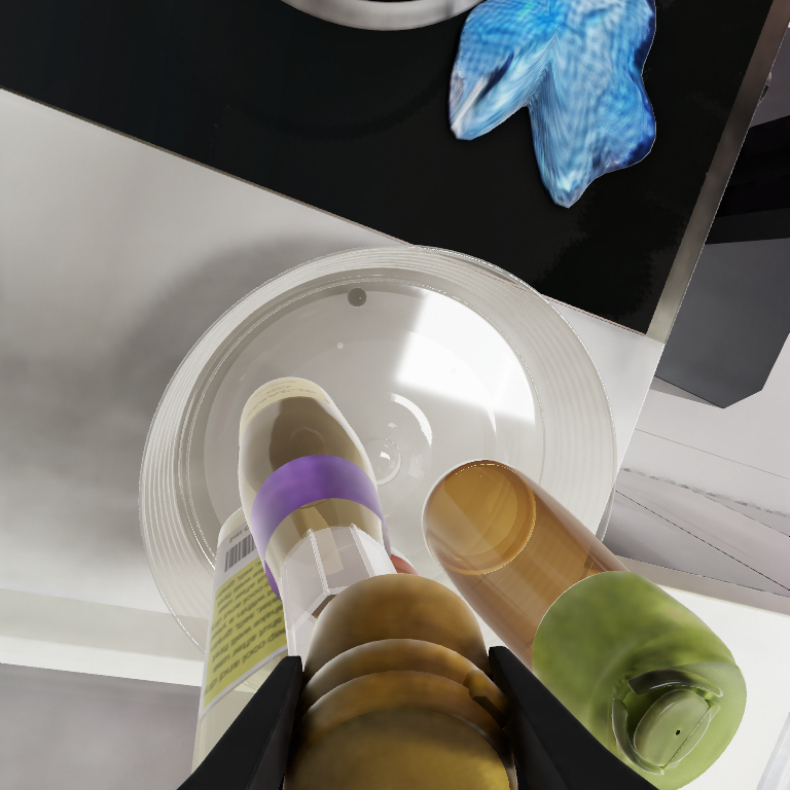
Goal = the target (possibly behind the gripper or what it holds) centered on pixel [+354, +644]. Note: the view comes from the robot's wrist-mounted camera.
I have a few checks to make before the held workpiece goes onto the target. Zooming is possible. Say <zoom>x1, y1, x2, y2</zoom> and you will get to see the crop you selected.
<zoom>230, 380, 640, 790</zoom>
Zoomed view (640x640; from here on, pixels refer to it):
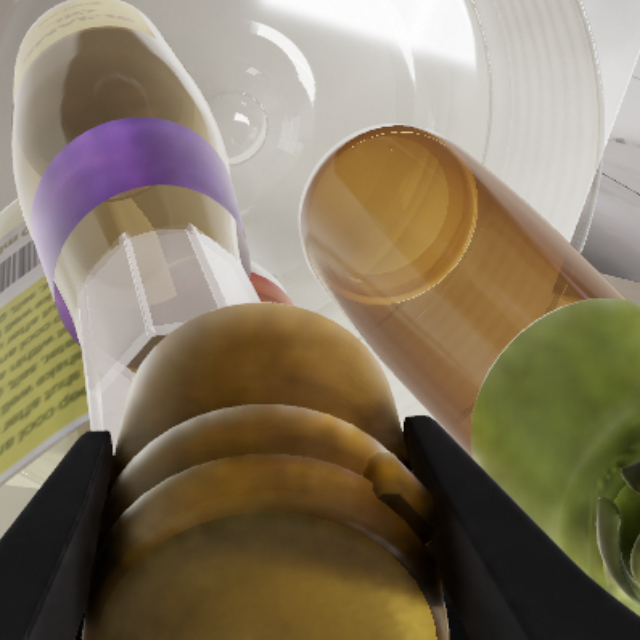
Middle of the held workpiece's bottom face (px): [259, 421]
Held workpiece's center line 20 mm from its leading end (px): [263, 545]
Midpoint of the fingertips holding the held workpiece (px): [259, 466]
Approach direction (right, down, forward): [-0.24, -0.19, 0.95]
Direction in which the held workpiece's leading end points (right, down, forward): [-0.02, -0.22, 0.98]
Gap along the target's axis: 7.4 mm
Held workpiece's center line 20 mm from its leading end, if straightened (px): [306, 537]
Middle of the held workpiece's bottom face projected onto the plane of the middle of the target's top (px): [246, 387]
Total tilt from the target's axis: 13°
